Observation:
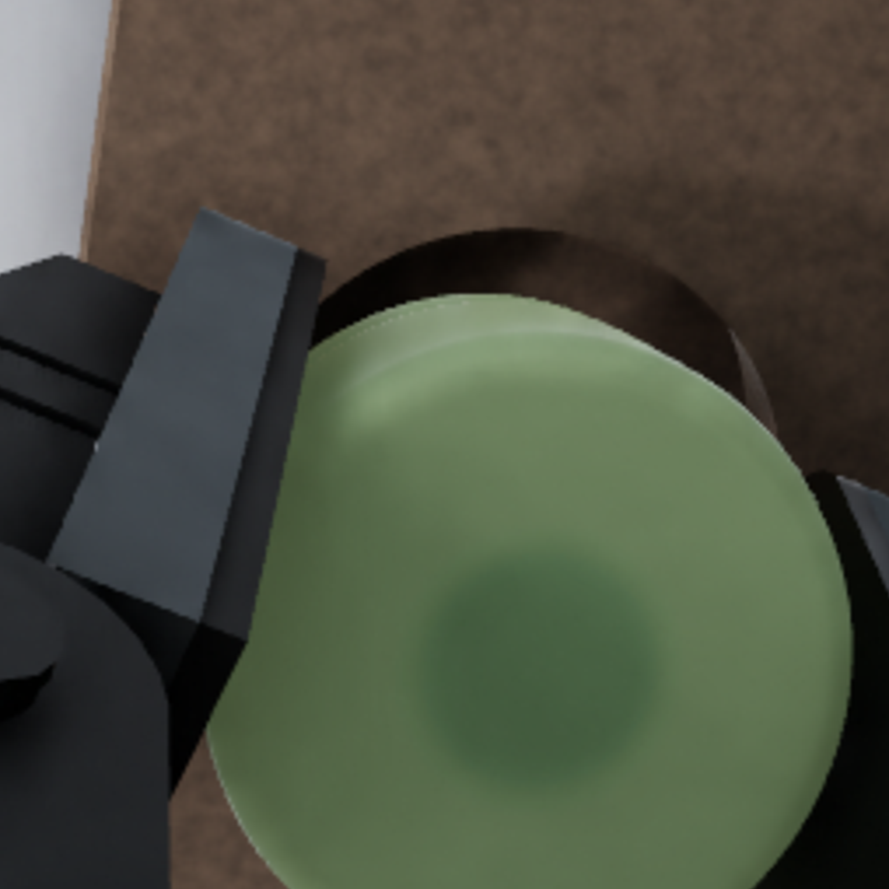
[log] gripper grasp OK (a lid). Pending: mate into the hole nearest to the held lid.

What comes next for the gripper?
Swing the lid's tail end 7.2° left and 12.2° to the far side, pivoting on its leading end. Move the lid 2.6 mm right and 4.4 mm to the far side. Then push it straight in.

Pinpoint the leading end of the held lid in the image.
x=476, y=572

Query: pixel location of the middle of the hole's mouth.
x=509, y=491

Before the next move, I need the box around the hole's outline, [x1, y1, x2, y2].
[237, 230, 779, 731]

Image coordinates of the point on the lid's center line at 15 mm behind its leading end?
x=528, y=651

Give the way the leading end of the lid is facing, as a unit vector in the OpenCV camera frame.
[-0.14, -0.05, 0.99]

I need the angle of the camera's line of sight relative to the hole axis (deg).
24.4°

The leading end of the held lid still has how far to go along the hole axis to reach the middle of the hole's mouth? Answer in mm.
19.0 mm

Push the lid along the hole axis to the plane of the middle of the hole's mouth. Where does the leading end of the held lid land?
x=458, y=433

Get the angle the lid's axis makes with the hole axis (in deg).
14.2°
